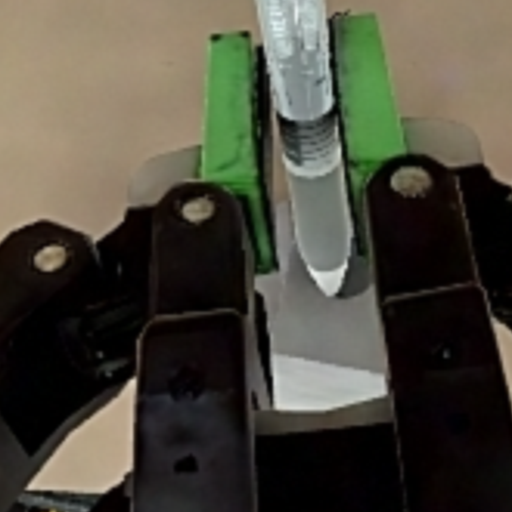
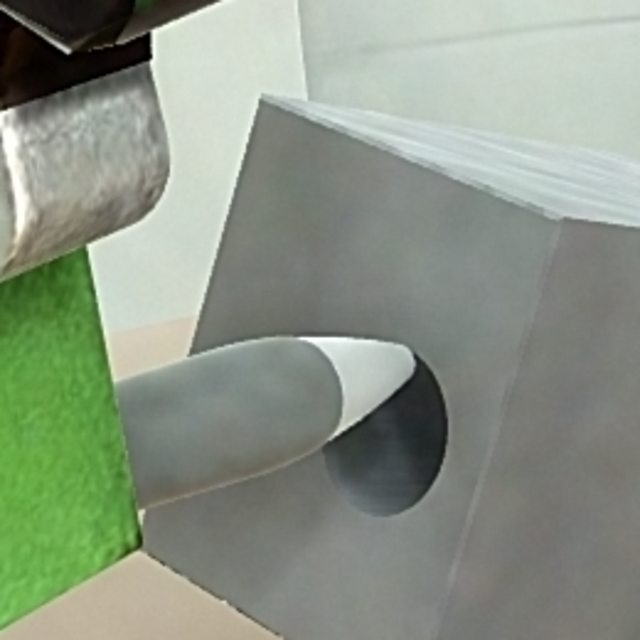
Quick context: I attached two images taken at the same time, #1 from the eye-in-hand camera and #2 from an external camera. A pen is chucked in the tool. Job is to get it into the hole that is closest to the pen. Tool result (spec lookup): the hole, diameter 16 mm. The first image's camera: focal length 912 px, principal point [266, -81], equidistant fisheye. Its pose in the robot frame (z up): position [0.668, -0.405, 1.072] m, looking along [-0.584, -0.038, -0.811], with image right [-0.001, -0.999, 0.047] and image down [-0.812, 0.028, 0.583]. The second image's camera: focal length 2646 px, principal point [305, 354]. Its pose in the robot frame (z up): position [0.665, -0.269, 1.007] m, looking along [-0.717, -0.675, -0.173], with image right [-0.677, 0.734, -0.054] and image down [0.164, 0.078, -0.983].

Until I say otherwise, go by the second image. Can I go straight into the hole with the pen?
Not yet. Tilt the pen's back end 12.3° up in the image and 8.8° away from the camera, pivoting on its leading end. Shift the pen 0.63 cm down in the image and 0.39 cm away from the camera. Then slide it straight in.
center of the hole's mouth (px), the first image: [343, 266]
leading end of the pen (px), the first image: [331, 289]
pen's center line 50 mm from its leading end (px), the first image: [312, 156]
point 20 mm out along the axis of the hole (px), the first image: [354, 234]
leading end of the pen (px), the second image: [400, 362]
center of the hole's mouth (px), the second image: [383, 430]
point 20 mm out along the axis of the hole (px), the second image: [226, 423]
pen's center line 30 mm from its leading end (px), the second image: [196, 424]
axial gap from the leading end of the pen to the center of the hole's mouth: 0.24 cm
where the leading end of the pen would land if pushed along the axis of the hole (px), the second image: [418, 363]
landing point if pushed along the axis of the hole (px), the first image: [329, 293]
